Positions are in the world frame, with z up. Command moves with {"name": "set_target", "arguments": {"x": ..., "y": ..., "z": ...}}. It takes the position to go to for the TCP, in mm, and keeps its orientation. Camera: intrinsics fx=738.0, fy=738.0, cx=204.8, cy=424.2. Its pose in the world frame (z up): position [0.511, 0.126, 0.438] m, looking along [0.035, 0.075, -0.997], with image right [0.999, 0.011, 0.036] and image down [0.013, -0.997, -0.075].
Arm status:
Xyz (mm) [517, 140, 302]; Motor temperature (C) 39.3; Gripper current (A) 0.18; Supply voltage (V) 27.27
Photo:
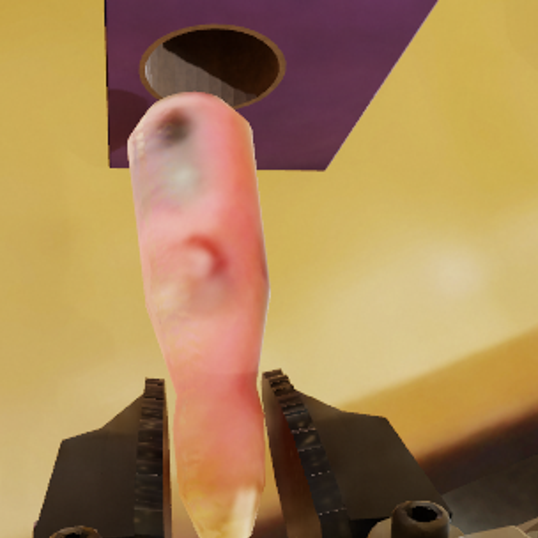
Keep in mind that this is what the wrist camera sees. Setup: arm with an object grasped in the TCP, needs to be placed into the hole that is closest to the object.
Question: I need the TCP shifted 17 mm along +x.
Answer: {"name": "set_target", "arguments": {"x": 534, "y": 140, "z": 302}}
